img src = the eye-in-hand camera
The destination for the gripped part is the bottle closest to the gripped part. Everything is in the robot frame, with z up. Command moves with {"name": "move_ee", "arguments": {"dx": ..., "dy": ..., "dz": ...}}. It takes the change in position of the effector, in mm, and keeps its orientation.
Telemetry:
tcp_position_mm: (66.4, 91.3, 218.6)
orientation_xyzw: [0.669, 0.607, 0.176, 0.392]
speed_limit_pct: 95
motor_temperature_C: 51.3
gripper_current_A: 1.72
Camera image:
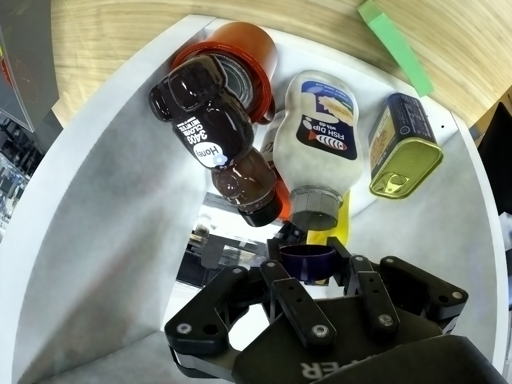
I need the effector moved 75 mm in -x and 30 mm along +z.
{"name": "move_ee", "arguments": {"dx": -75.0, "dy": 0.0, "dz": 30.0}}
